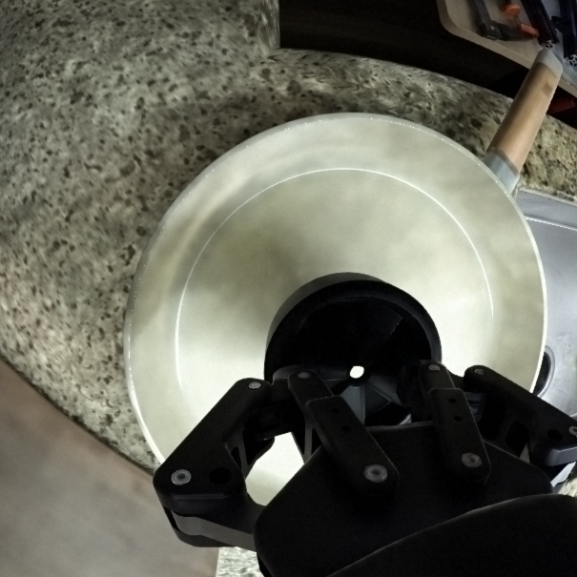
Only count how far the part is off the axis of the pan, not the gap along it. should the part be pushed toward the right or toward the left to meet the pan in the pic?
toward the right
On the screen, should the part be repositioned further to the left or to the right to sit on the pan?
It should be repositioned further to the right.
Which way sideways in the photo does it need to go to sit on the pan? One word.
right
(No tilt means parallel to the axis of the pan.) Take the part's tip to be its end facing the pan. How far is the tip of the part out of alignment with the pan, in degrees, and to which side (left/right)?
6 degrees, right
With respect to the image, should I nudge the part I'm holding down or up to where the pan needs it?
down
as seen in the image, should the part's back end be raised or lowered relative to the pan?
it should be raised.
